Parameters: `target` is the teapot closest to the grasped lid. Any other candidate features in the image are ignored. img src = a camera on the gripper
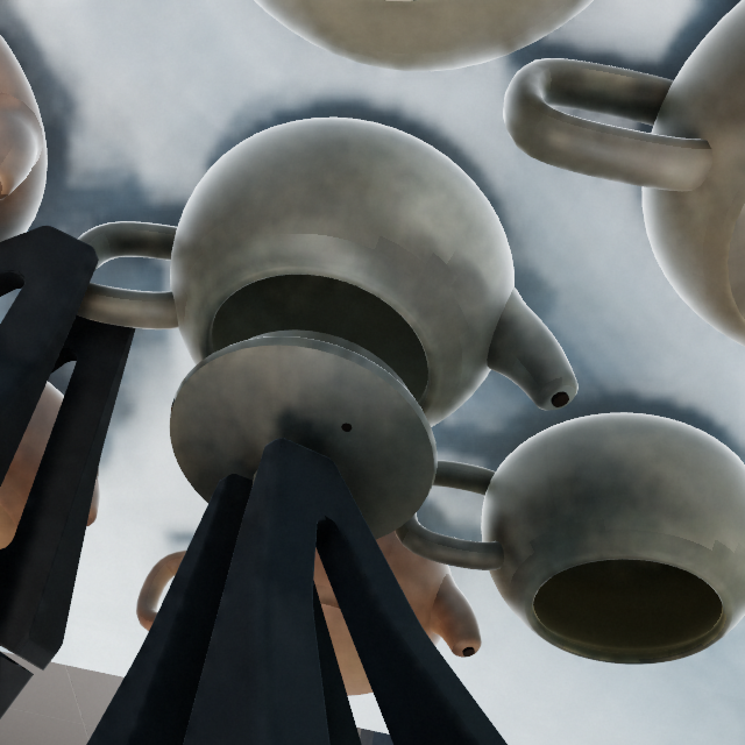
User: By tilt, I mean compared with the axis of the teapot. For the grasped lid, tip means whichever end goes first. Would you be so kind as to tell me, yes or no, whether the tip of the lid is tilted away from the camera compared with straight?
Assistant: Yes

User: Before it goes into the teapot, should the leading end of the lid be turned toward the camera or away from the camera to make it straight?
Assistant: toward

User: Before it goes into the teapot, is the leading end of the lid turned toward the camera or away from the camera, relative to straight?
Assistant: away

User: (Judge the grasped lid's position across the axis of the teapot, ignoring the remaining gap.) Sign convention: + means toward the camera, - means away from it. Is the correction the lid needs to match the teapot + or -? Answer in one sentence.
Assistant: The correction is +.

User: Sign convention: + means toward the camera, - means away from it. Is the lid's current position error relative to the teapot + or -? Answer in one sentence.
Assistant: The error is -.

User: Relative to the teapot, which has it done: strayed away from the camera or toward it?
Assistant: away

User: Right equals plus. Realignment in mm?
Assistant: -2.2 mm

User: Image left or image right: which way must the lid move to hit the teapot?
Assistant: Image left
